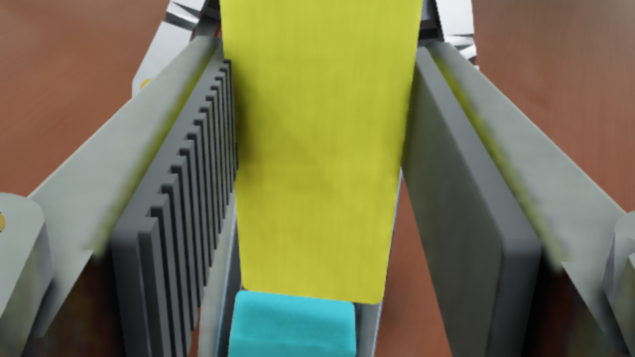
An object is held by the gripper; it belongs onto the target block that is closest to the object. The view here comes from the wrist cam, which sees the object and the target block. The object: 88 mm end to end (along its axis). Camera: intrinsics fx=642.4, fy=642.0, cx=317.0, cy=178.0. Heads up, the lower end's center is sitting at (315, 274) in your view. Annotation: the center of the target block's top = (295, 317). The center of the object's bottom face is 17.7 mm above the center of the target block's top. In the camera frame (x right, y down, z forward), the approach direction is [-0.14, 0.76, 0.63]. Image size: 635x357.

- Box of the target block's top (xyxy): [230, 287, 356, 350]
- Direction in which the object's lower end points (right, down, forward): [-0.02, 0.77, 0.63]
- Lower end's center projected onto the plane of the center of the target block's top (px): (304, 327)
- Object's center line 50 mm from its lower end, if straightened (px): (358, 65)
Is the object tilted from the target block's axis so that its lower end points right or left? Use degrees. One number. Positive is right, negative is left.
+7
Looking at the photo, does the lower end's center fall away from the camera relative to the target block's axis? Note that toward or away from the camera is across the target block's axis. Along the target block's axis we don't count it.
No
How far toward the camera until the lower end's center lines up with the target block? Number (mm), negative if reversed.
-2.1
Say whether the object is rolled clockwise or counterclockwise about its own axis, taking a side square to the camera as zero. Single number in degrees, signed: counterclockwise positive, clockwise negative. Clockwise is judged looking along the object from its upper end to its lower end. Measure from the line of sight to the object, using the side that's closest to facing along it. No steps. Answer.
-6
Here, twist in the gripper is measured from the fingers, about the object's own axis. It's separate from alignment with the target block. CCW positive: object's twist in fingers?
-6°
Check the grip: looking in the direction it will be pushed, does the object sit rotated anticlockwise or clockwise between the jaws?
It sits rotated clockwise between the jaws.
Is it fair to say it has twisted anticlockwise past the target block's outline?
No
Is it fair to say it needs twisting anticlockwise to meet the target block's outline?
Yes
